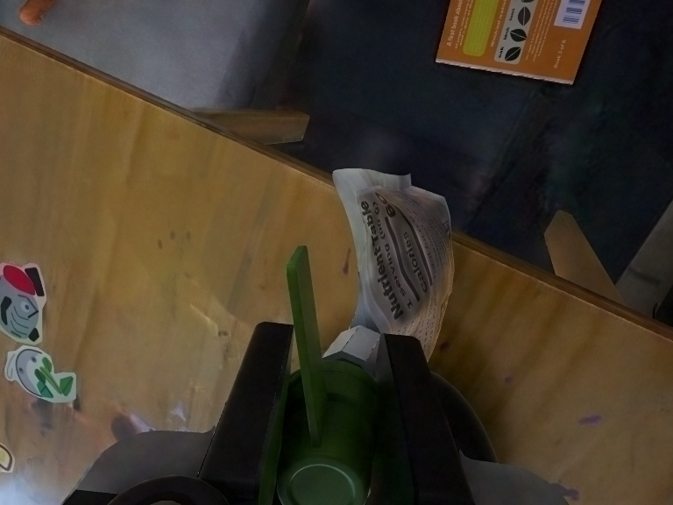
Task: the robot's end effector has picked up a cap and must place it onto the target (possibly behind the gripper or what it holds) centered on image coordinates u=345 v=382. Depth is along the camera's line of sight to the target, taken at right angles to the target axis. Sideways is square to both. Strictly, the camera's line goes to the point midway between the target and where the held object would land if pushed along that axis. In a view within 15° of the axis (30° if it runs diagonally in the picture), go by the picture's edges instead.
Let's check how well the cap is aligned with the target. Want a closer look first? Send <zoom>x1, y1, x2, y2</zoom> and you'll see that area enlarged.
<zoom>200, 295, 410, 505</zoom>
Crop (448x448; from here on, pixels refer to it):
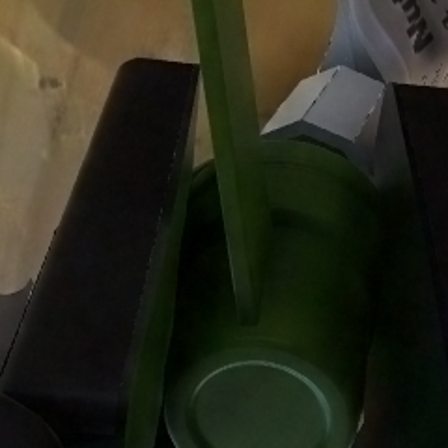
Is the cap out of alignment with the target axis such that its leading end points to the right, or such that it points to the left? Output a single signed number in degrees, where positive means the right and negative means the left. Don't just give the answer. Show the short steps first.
Leading end at (285, 231)
20 mm back along its center line: (255, 420)
If it were straight, that would be at (186, 398)
The difference has a component of 71.2 px to the right
At about 15.8 px/mm, that's 71.2 / 15.8 = 4.5 mm
Its back end leans asin(4.5 / 20) = 13° that way, so its leading end points to the left
Answer: -13
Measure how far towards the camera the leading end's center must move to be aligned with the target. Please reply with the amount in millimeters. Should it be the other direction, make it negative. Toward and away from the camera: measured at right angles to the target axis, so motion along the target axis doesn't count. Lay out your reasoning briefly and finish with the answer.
Leading end at (285, 231), target at (309, 186)
Gap along the axis ≈ 4.2 mm
Pushed straight on, it lands at (300, 205)
Its miss has a component of 21.0 px further from the camera
Scale that way ≈ 9.57 px/mm
Offset = 21.0 / 9.57 = 2.2 mm
Answer: 2.2
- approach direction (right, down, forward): [0.32, -0.23, 0.92]
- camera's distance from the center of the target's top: 8.7 cm
